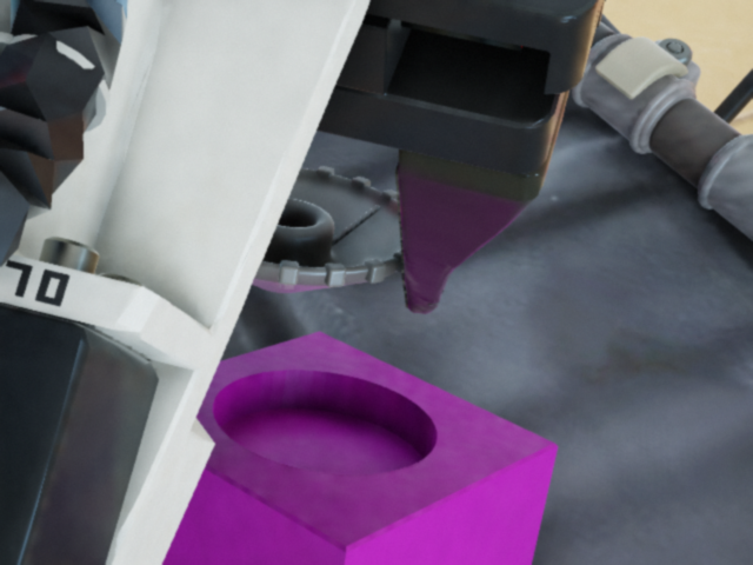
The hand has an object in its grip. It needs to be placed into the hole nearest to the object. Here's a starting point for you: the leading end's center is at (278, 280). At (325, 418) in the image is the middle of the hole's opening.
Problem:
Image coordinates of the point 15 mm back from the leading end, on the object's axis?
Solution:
(288, 207)

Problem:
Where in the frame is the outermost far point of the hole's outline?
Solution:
(330, 372)

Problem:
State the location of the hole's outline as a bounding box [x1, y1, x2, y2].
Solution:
[212, 370, 437, 474]

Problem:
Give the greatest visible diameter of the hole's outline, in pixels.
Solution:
226 px

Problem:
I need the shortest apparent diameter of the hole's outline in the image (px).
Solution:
100 px

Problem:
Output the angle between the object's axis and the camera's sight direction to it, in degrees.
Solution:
66 deg

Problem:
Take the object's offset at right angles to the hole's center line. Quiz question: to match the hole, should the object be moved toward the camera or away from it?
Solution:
Toward it

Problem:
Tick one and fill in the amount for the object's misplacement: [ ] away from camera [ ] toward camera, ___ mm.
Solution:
Away from camera, 5.5 mm

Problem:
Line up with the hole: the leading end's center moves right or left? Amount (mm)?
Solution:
Right, 12.8 mm

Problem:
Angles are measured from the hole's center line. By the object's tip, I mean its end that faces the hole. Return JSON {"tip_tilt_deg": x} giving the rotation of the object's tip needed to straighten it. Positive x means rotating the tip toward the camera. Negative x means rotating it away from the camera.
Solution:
{"tip_tilt_deg": 4}

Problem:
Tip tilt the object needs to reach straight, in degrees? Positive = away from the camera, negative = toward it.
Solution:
-4°
